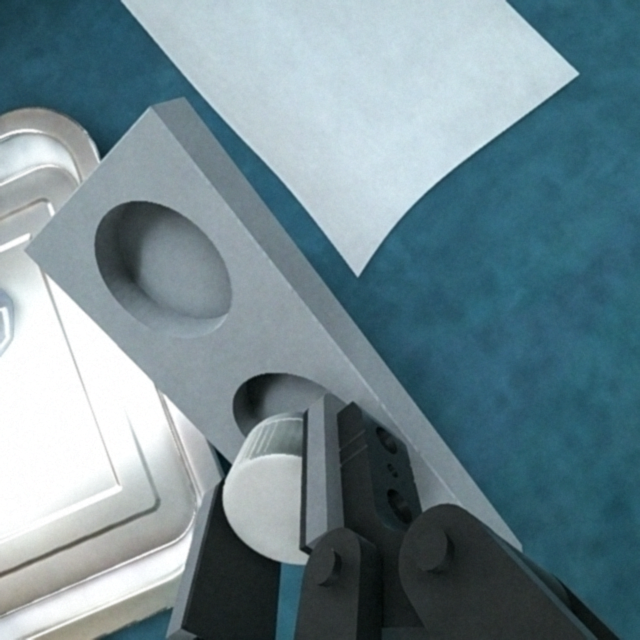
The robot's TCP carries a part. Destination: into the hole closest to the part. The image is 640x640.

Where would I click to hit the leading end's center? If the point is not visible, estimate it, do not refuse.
(303, 466)

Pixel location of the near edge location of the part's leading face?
(324, 417)

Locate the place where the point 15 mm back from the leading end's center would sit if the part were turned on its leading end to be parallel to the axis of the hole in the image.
(283, 518)

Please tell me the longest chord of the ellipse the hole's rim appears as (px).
134 px

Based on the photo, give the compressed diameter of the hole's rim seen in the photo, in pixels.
88 px

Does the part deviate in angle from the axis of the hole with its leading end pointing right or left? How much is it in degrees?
left, 2°

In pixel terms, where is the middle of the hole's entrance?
(293, 425)

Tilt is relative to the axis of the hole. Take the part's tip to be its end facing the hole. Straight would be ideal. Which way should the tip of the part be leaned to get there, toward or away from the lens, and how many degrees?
Toward the lens, 15°

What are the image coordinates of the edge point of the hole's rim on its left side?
(233, 398)

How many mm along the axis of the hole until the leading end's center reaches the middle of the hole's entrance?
15 mm

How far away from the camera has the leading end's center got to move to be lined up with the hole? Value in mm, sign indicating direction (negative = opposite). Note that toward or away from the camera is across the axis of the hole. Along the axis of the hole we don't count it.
4

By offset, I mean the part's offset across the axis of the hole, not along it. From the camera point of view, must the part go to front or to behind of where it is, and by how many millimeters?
To behind, 4 mm

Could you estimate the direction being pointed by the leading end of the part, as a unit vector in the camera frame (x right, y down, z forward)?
[0.17, -0.34, 0.93]

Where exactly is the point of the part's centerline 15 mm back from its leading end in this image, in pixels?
(290, 509)

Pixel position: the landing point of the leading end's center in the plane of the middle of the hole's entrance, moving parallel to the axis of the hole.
(319, 426)
